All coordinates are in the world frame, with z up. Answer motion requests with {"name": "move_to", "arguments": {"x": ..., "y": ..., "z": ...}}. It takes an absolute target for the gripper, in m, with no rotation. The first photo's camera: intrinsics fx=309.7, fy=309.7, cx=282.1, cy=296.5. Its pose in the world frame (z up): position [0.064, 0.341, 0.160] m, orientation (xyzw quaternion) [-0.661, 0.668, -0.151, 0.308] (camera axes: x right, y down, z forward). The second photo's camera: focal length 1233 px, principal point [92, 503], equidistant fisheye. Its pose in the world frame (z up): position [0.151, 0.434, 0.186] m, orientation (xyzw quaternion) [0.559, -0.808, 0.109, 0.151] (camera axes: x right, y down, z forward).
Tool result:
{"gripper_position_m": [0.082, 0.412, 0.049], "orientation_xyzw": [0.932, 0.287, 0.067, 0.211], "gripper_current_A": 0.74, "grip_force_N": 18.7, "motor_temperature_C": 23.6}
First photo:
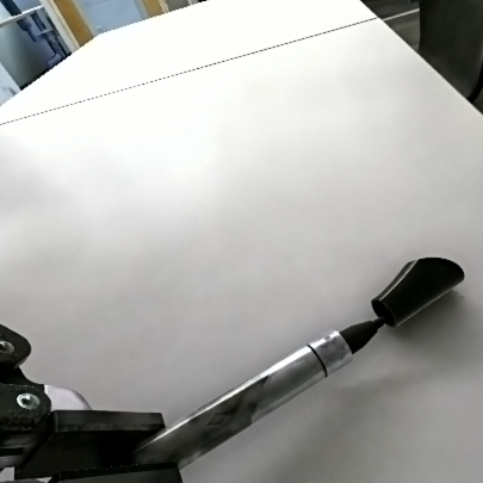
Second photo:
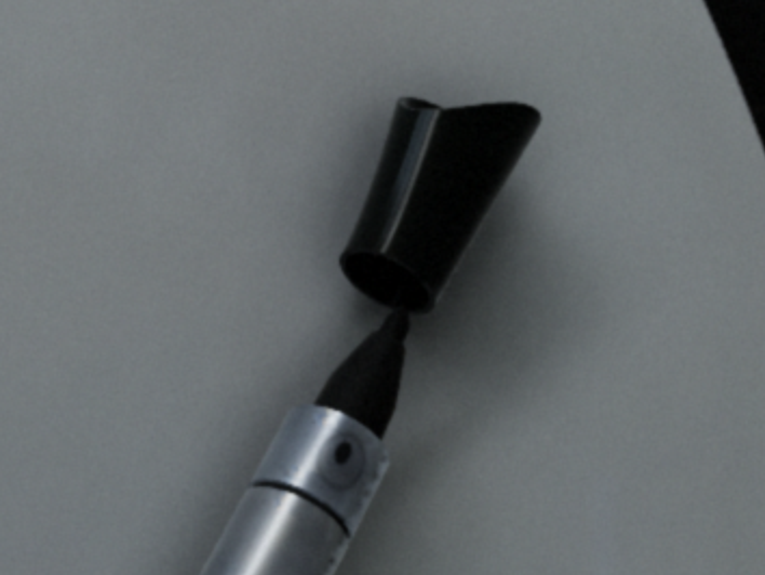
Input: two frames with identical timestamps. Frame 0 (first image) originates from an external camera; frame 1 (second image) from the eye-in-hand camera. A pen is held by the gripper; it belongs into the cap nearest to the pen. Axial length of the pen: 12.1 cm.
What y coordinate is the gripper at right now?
0.412
